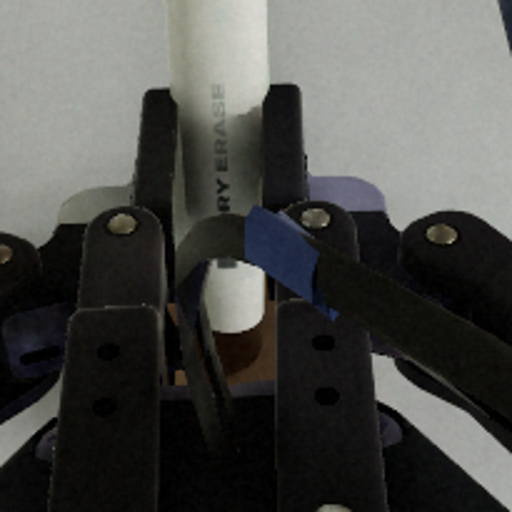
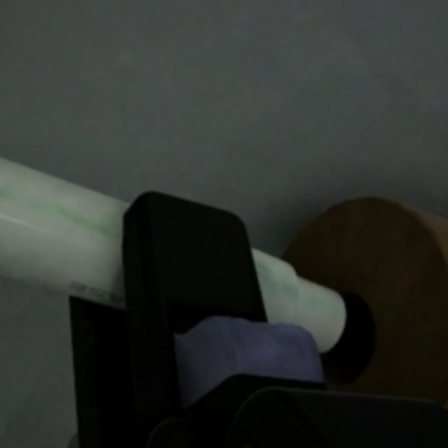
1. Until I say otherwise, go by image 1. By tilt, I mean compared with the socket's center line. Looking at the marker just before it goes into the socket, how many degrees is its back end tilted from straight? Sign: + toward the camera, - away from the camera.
-6°
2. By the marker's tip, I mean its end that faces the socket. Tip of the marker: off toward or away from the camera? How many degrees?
Toward, 6°
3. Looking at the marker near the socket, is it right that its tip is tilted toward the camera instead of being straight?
Yes
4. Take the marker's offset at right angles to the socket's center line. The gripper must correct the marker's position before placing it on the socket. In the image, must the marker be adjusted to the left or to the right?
To the left
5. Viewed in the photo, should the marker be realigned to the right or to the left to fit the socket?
Left
